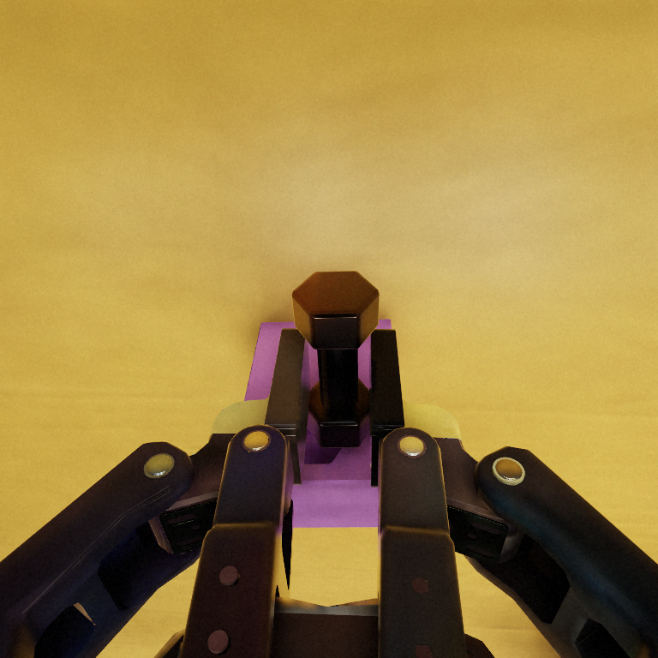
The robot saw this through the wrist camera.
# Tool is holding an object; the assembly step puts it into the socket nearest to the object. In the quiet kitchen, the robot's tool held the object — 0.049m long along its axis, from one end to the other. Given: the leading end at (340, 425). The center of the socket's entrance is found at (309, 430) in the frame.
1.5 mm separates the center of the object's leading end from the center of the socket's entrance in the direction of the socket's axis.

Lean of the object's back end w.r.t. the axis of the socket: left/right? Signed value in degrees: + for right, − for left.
+1
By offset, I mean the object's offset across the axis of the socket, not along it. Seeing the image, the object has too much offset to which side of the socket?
The right
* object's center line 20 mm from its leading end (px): (338, 377)
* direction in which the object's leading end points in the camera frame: [0.04, 0.78, 0.62]
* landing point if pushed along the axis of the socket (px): (340, 428)
